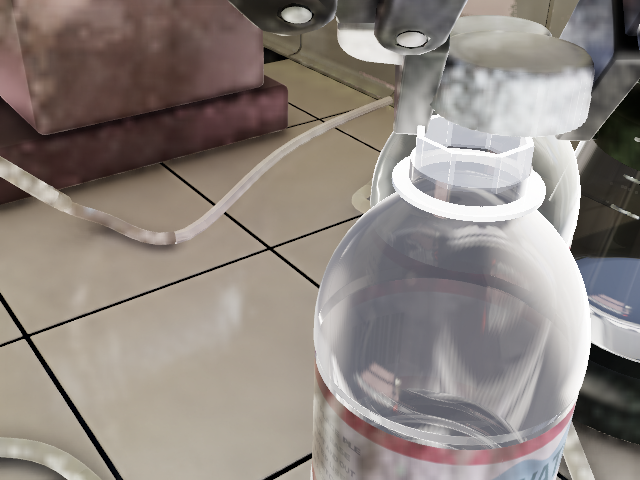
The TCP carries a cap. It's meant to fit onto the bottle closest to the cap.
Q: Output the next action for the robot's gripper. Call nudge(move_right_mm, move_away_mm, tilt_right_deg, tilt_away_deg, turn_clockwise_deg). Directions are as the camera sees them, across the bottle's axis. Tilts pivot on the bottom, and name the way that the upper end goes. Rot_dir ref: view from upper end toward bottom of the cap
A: nudge(-5.5, 2.8, 0, 0, 0)

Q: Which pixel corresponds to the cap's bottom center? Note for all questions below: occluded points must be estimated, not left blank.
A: (506, 107)

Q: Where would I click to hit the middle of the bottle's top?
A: (474, 132)

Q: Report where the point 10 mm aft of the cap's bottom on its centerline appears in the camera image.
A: (514, 57)

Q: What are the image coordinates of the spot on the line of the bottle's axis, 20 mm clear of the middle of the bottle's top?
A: (487, 34)

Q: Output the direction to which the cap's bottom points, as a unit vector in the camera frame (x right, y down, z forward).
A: [-0.02, 0.86, 0.51]

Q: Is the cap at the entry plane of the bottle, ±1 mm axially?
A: no

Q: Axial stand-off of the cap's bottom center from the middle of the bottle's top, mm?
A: 7 mm

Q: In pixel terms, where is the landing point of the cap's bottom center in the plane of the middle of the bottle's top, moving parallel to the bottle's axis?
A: (501, 140)
